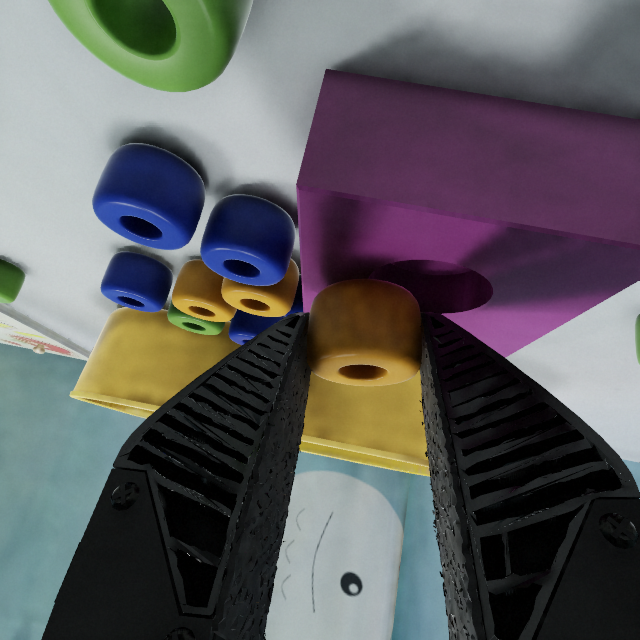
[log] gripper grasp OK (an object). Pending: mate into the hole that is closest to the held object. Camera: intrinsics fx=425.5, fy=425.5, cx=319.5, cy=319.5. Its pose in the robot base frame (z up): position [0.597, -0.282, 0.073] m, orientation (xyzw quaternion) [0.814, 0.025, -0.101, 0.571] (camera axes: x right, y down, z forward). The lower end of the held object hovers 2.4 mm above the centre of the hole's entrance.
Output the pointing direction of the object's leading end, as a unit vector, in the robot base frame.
[-0.13, -0.08, -0.99]
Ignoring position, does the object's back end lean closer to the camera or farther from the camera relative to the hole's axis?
Closer
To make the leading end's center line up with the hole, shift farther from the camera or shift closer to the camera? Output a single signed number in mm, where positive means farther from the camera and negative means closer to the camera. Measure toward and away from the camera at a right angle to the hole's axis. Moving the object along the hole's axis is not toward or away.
-7.0
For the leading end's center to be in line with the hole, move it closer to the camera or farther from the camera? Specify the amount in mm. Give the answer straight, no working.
7.0 mm closer
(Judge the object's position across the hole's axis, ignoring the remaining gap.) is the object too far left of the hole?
yes
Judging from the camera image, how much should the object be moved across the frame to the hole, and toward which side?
14.9 mm toward the right
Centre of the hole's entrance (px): (427, 289)
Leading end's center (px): (364, 301)
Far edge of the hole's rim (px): (420, 312)
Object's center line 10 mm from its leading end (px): (363, 337)
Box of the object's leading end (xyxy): [313, 275, 417, 323]
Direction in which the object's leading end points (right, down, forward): [0.07, -0.91, 0.41]
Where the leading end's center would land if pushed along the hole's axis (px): (366, 293)
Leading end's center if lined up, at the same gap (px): (426, 299)
